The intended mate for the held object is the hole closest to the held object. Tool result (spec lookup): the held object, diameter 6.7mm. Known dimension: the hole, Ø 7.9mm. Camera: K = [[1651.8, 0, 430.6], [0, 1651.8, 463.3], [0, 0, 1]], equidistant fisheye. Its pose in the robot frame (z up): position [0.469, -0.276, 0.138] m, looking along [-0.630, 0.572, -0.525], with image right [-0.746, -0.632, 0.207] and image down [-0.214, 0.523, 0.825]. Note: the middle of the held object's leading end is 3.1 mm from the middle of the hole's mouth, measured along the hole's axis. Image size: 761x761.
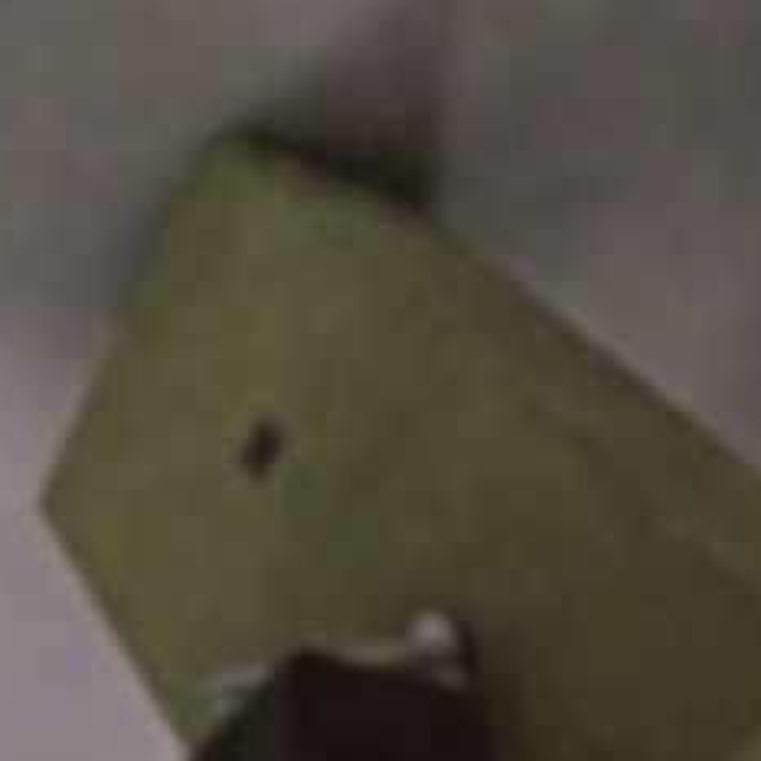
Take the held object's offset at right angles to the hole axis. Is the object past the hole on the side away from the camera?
No
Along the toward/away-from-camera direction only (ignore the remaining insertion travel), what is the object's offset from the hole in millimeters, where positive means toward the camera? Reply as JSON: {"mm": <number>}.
{"mm": 2.3}
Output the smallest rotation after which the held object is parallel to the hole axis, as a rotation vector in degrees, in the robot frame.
[0, 15, -6]
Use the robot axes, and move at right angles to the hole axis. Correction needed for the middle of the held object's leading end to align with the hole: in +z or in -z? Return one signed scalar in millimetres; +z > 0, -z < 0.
-0.7
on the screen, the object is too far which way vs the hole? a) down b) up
b
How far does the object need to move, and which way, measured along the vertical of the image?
0.7 mm toward the bottom
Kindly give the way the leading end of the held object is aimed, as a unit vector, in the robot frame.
[-0.96, -0.10, -0.26]
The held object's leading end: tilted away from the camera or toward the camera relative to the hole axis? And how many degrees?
4.0° away
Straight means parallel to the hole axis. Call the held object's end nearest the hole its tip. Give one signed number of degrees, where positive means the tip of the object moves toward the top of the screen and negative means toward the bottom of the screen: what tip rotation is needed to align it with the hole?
-15.7
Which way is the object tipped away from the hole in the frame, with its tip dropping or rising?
rising
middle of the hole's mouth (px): (445, 665)
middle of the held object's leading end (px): (437, 655)
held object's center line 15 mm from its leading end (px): (295, 682)
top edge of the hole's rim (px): (454, 619)
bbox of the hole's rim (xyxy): [415, 619, 477, 712]
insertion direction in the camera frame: [0.75, 0.21, 0.63]
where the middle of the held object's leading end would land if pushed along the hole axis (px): (464, 661)
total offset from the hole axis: 2.4 mm
